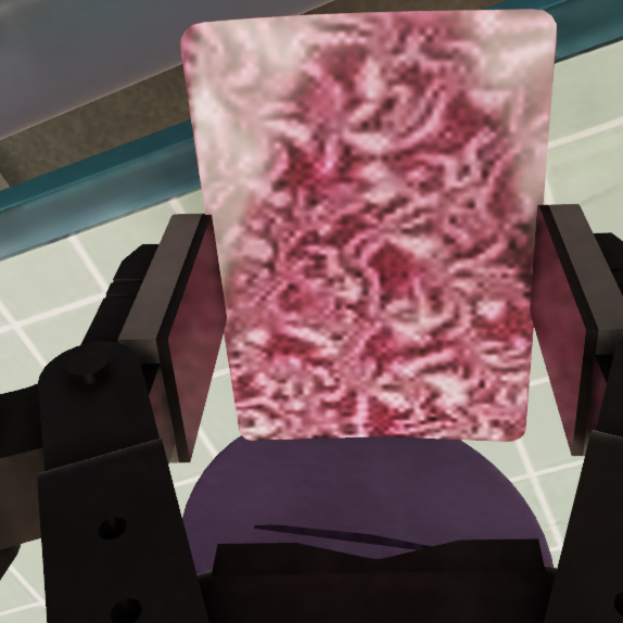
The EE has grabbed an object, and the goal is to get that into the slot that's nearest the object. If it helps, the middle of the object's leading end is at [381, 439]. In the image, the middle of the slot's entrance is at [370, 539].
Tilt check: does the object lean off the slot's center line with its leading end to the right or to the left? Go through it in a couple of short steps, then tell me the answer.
Leading end at [381, 439]
50 mm back along its center line: [374, 220]
If it were straight, that would be at [433, 225]
The difference has a component of 58.4 px to the left
At about 5.95 px/mm, that's 58.4 / 5.95 = 9.8 mm
Its rear end leans asin(9.8 / 50) = 11° that way, so its leading end points to the right
Final answer: right

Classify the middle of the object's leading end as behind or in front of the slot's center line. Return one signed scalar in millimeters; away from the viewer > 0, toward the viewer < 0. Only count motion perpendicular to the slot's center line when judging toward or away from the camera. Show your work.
Leading end at [381, 439], slot at [370, 539]
Gap along the axis ≈ 47.3 mm
Pushed straight in, it lands at [345, 590]
Its miss has a component of 56.2 px toward the viewer
Scale that way ≈ 3.66 px/mm
Offset = 56.2 / 3.66 = 15.4 mm
Final answer: -15.4
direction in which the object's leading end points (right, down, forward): [0.04, 0.87, 0.49]
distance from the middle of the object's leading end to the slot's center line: 15.6 mm
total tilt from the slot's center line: 11°
